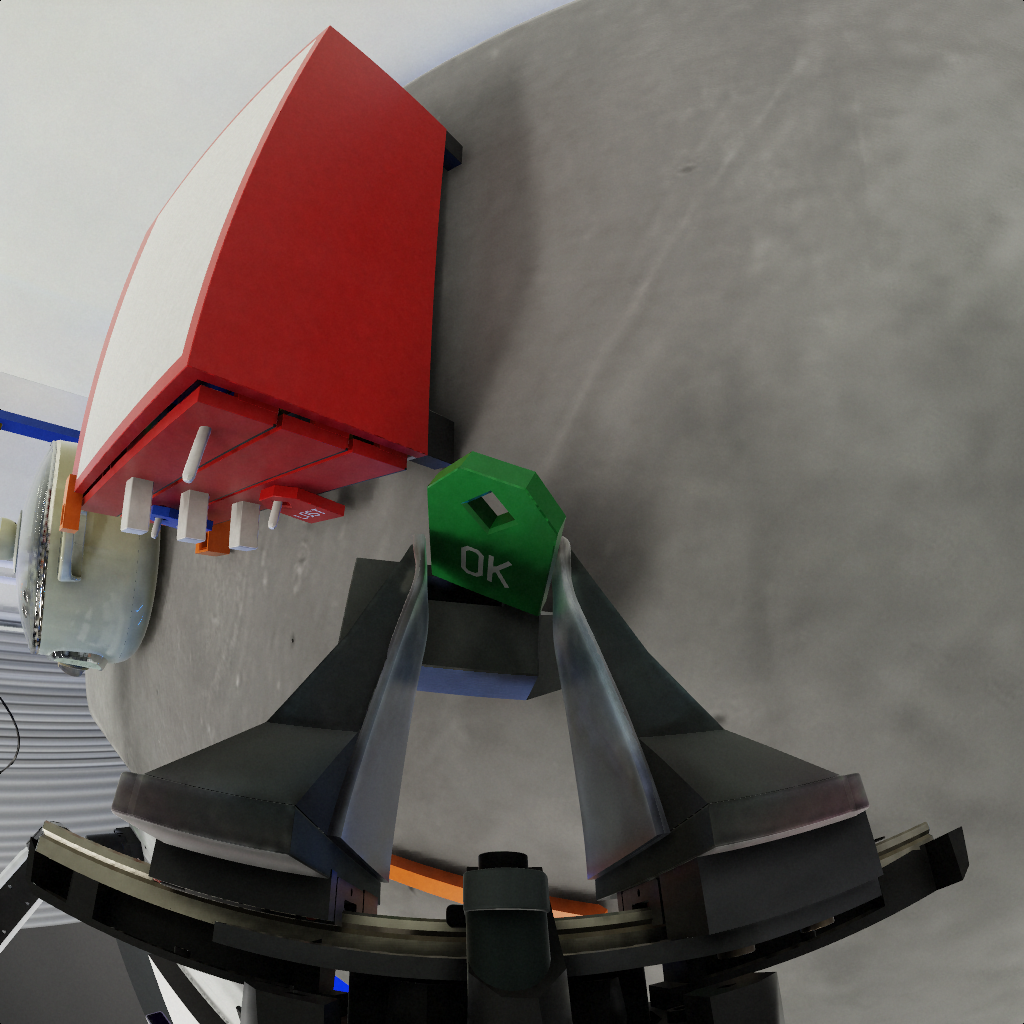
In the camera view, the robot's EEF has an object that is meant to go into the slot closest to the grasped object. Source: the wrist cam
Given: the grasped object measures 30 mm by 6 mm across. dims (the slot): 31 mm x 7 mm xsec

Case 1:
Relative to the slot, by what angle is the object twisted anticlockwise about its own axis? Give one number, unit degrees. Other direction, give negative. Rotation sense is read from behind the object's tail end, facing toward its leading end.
-20
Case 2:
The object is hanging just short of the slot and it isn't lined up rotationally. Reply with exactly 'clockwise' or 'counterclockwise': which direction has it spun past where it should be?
clockwise
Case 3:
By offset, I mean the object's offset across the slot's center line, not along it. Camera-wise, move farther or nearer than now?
Farther
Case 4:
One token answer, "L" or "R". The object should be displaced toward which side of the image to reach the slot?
L
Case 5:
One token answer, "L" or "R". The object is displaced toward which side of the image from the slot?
R
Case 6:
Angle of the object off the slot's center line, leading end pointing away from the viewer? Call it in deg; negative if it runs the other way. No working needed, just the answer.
-11
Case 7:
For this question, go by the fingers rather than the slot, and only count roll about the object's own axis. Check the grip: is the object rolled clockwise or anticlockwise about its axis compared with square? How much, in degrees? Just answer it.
24° clockwise
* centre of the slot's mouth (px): [447, 589]
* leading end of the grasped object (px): [488, 587]
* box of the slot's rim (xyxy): [388, 572, 506, 606]
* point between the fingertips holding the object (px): [489, 559]
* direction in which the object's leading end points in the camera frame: [-0.08, 0.70, 0.71]
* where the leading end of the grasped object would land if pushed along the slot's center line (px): [487, 595]
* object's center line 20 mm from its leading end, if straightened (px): [491, 549]
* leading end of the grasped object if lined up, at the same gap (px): [446, 581]
